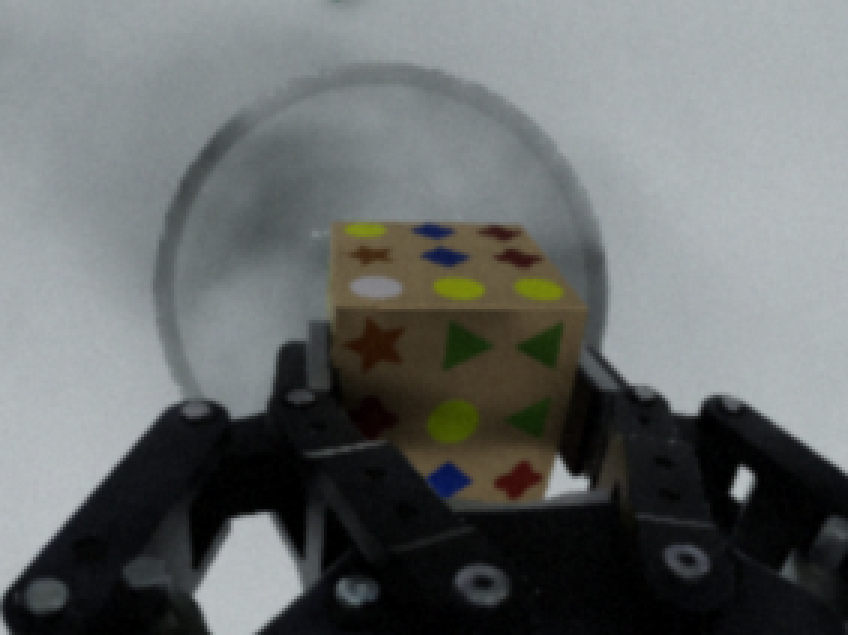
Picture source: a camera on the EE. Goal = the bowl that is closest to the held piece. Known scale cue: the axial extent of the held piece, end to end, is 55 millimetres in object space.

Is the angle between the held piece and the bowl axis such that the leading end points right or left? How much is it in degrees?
right, 4°
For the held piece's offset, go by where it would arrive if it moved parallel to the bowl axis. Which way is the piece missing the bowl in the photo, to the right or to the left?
It's missing it to the right.
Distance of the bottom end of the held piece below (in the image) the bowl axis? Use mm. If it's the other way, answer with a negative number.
8.3
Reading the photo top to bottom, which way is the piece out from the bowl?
Toward the bottom
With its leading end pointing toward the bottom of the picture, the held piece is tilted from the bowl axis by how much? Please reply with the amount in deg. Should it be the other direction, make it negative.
-29
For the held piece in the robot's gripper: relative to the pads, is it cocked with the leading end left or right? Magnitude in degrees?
0°
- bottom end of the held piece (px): [419, 308]
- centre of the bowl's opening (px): [394, 286]
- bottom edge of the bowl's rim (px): [394, 514]
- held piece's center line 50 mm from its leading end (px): [449, 406]
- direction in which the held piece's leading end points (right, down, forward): [0.04, -0.32, 0.95]
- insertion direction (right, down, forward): [-0.04, 0.18, 0.98]
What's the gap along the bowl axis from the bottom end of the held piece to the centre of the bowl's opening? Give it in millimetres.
Can't tell exactly from nearly end-on: roughly 1 to 24 mm. A look from the side would help.
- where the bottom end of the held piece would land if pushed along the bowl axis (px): [405, 312]
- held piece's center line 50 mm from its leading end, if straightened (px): [472, 295]
